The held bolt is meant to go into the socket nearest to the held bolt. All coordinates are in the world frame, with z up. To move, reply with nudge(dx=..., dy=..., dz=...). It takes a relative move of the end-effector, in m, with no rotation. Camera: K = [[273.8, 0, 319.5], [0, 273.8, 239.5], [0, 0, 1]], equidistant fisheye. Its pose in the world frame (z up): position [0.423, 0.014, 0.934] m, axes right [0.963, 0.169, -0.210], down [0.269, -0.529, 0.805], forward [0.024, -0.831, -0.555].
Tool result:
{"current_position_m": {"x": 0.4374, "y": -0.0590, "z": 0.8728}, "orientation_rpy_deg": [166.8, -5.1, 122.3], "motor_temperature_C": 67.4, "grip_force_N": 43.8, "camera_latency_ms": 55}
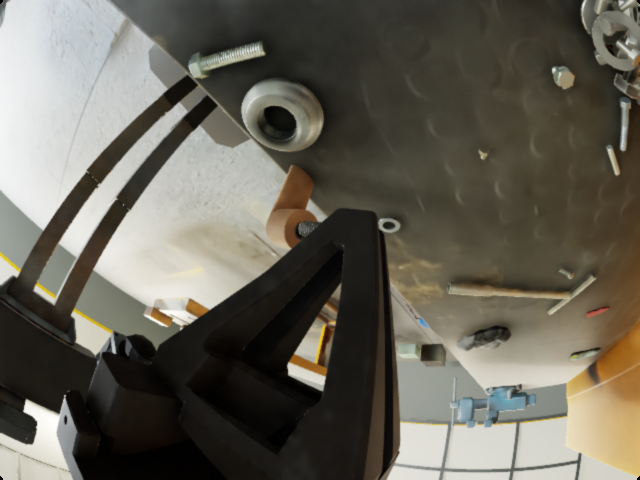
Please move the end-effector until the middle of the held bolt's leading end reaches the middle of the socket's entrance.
nudge(dx=-0.0014, dy=-0.0341, dz=-0.0224)
